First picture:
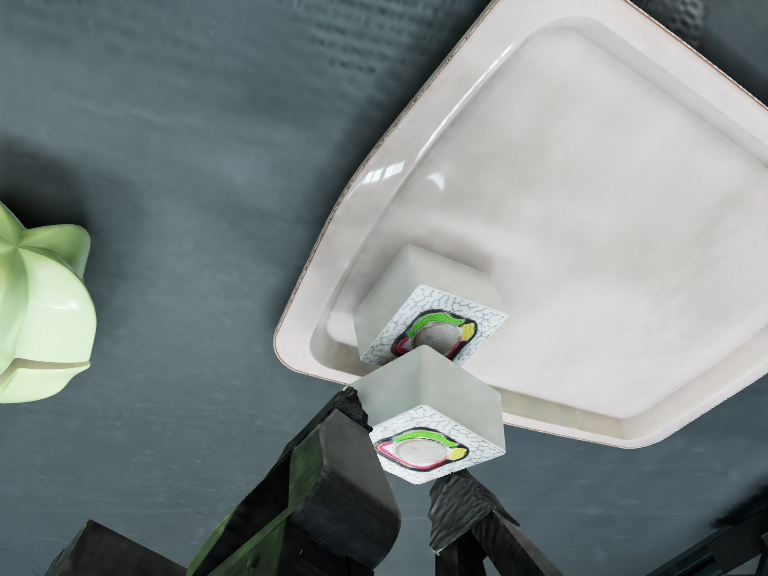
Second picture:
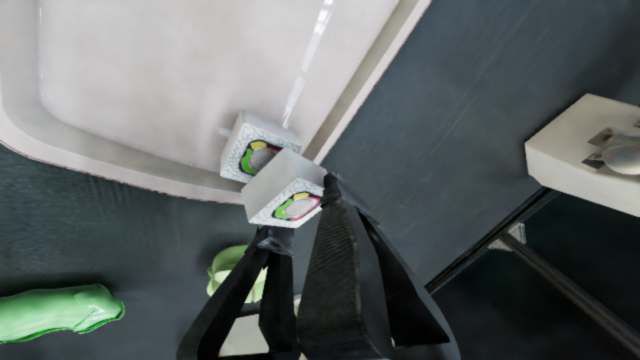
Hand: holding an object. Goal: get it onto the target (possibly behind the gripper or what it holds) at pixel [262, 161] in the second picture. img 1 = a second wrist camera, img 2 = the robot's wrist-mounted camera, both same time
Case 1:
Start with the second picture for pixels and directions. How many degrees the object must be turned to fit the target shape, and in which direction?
12° counterclockwise
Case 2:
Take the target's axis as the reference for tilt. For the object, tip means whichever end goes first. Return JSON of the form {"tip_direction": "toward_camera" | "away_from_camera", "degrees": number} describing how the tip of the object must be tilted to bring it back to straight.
{"tip_direction": "away_from_camera", "degrees": 14}
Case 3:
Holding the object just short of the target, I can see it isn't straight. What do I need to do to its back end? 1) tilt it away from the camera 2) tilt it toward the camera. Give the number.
2
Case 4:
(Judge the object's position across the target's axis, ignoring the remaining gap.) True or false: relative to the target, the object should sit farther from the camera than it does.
False
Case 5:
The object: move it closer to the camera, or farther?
Closer
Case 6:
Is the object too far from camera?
Yes
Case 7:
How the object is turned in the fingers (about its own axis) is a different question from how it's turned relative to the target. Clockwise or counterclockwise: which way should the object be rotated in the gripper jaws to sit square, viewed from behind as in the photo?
Counterclockwise
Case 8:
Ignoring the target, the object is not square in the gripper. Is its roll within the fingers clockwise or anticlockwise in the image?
Clockwise
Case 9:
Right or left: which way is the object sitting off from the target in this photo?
right
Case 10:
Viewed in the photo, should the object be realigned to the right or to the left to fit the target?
Left
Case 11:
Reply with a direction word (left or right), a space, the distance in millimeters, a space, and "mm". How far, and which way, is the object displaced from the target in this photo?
right 10 mm
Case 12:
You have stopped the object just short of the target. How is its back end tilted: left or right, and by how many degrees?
Right, 3°
